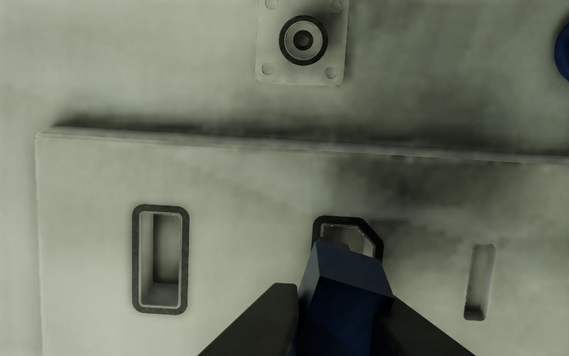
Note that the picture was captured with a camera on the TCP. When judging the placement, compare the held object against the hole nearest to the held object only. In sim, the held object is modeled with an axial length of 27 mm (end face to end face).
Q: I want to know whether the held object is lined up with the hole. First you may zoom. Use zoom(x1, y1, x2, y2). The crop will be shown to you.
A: zoom(230, 166, 420, 356)
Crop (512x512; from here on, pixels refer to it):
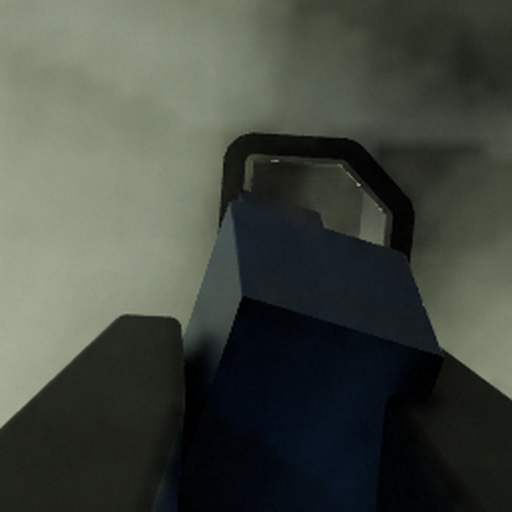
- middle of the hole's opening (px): [309, 284]
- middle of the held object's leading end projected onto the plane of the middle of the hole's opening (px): [256, 295]
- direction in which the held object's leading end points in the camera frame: [0.00, -0.23, 0.97]
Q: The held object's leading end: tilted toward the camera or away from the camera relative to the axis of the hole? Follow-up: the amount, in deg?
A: away, 1°
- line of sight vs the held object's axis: 23°
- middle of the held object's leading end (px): [258, 308]
